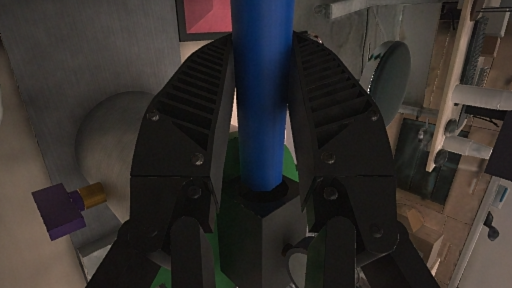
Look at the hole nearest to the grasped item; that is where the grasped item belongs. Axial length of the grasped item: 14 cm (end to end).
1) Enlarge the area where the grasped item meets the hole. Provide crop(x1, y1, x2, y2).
crop(160, 10, 380, 230)
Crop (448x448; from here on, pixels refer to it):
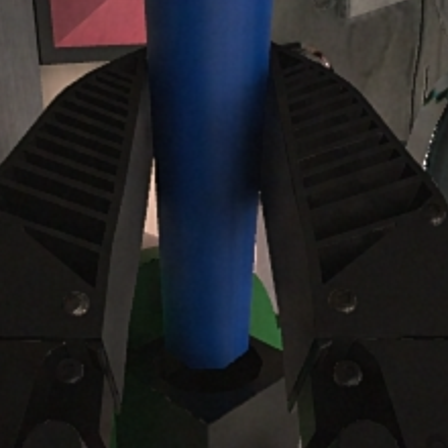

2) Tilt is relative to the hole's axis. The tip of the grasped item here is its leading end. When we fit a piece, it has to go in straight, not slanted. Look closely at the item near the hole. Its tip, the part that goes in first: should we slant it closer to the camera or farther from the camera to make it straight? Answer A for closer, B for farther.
A

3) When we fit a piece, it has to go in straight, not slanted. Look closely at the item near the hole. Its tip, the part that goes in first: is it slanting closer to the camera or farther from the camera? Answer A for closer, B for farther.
B

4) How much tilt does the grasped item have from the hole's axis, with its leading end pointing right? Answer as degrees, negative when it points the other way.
0

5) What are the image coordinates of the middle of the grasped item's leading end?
(206, 340)

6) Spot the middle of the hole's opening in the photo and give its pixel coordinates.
(207, 361)

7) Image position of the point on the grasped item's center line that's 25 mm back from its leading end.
(206, 269)

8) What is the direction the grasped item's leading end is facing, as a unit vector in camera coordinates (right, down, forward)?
[0.01, 0.77, 0.63]

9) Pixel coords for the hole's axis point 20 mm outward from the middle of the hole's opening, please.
(208, 295)

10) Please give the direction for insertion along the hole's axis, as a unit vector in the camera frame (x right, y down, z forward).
[0.00, 0.91, 0.41]

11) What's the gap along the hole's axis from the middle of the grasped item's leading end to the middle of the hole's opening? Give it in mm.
5 mm

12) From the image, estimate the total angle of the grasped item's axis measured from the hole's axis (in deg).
15
